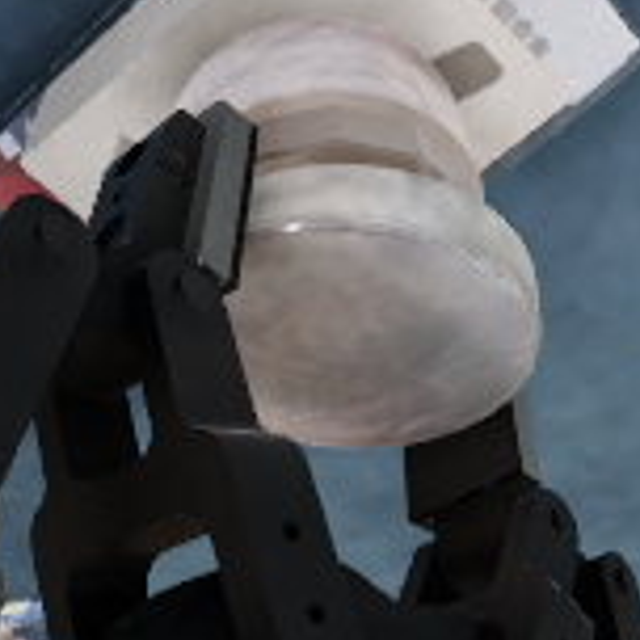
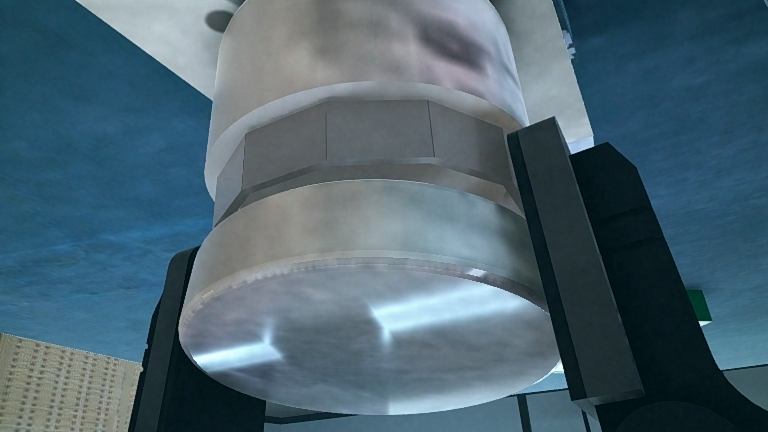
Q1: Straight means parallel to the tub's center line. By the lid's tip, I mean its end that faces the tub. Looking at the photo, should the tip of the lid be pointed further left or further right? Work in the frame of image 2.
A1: It should be pointed further left.

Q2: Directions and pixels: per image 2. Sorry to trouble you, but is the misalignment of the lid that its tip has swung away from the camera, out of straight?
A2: Yes

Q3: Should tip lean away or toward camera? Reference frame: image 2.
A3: toward

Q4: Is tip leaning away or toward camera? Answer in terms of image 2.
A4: away

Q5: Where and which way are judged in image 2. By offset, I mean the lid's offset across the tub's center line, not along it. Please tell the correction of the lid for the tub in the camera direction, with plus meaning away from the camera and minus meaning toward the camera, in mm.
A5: -3 mm
